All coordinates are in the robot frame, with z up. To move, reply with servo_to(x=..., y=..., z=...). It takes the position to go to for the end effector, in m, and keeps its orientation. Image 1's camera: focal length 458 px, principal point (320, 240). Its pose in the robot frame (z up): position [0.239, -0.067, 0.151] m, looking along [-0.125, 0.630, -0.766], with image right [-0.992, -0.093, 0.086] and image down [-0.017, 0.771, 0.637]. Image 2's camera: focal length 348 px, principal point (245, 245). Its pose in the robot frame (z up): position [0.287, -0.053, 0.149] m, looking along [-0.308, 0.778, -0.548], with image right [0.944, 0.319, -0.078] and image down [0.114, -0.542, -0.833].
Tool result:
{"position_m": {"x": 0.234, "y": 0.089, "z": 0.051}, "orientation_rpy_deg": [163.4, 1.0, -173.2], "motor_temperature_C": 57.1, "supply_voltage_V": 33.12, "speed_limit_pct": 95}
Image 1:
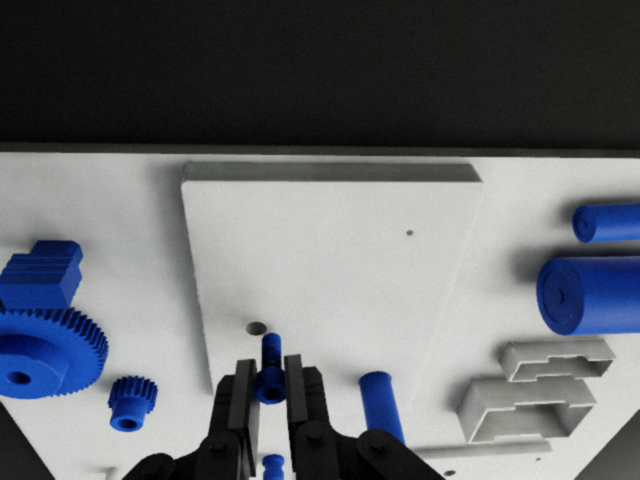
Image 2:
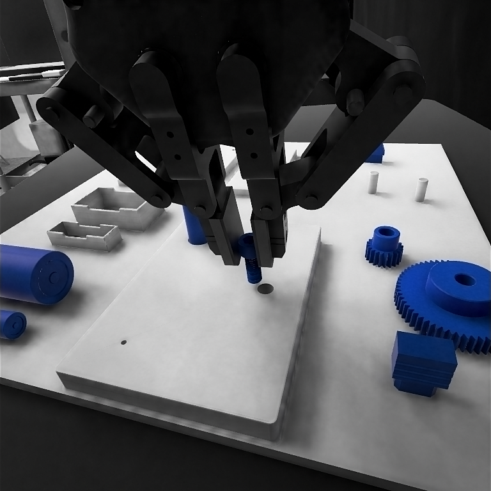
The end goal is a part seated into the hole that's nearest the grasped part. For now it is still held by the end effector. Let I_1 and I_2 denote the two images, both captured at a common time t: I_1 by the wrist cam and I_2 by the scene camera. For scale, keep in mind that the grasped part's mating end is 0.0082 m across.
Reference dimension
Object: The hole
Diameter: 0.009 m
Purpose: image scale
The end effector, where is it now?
{"x": 0.234, "y": 0.089, "z": 0.051}
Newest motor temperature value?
57.1 C
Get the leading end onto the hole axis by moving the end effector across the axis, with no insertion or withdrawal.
servo_to(x=0.241, y=0.087, z=0.051)
